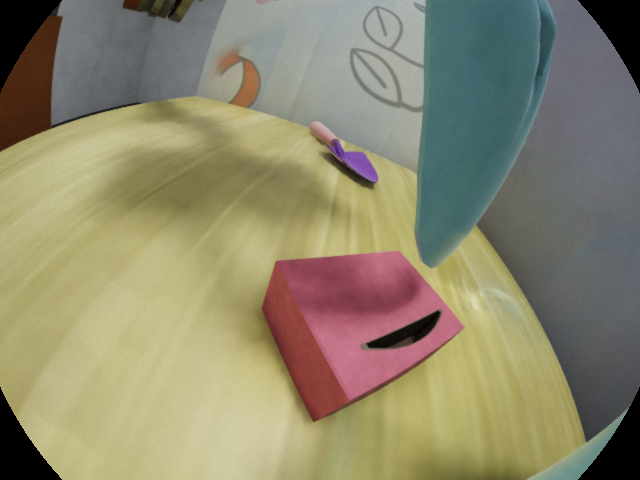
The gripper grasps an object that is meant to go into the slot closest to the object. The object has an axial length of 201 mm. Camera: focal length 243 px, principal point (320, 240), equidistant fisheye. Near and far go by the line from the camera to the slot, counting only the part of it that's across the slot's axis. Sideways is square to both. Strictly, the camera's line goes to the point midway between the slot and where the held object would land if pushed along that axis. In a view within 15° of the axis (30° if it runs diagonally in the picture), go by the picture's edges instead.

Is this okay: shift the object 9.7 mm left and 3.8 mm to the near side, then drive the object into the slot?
Not yet. That move goes the wrong way. Swing the object's back end 4.3° right, pivoting on its leading end. Move the object 9.7 mm right and 3.8 mm to the near side. Then push it straight in.
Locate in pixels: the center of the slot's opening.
(414, 332)
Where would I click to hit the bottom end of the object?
(433, 266)
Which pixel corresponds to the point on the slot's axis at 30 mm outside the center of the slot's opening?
(475, 266)
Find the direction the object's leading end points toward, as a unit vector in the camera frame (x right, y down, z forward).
[-0.27, 0.81, 0.52]
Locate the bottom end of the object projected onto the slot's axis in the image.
(453, 291)
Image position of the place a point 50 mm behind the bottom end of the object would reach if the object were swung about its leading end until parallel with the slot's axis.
(523, 117)
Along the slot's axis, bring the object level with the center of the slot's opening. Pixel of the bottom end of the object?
(399, 307)
